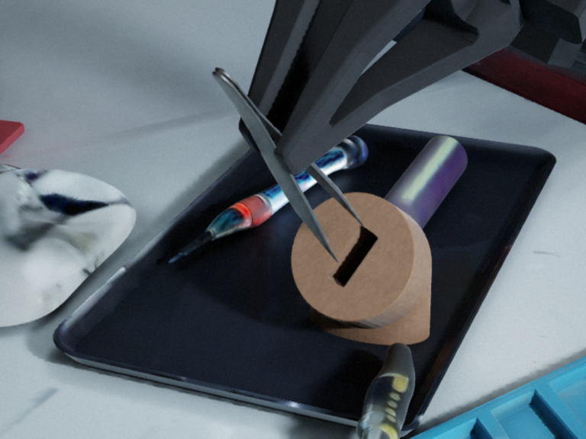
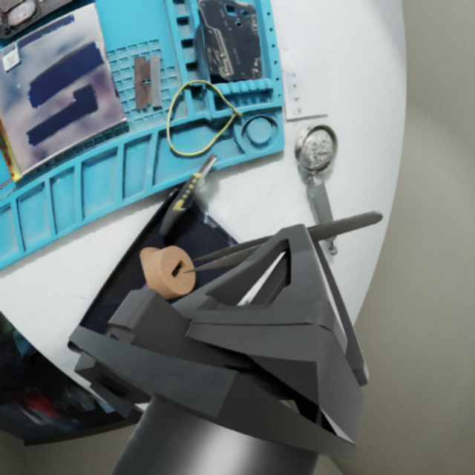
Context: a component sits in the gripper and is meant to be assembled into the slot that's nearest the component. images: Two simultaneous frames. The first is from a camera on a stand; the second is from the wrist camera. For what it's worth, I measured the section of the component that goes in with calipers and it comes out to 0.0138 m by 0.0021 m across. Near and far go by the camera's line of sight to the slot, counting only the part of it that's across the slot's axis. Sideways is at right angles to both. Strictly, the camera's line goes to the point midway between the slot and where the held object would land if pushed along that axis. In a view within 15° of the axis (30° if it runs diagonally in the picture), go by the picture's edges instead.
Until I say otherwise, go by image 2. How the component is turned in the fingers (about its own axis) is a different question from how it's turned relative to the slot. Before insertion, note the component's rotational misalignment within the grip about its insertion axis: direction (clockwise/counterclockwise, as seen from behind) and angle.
Clockwise, 2.6°
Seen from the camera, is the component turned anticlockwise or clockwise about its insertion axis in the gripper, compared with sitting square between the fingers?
Clockwise
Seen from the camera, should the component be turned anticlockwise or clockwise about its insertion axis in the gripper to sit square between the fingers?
Anticlockwise
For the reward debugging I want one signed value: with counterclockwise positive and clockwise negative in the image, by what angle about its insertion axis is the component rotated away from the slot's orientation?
2.9°
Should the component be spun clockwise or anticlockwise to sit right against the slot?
clockwise
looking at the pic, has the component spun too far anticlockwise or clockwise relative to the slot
anticlockwise
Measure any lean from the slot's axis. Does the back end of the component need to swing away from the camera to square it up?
Yes
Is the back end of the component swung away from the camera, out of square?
No
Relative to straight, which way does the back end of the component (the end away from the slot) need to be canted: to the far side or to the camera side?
Far side
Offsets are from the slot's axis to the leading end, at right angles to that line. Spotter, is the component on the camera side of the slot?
Yes
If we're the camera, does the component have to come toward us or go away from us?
away from us
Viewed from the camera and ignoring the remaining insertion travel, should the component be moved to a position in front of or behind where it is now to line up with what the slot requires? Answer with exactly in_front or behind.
behind
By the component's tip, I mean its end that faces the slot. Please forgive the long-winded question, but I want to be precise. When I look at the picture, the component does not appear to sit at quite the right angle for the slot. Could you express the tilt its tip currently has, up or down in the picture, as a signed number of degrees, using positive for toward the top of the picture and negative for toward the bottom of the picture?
+3.8°
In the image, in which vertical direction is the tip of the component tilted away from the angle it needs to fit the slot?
Up
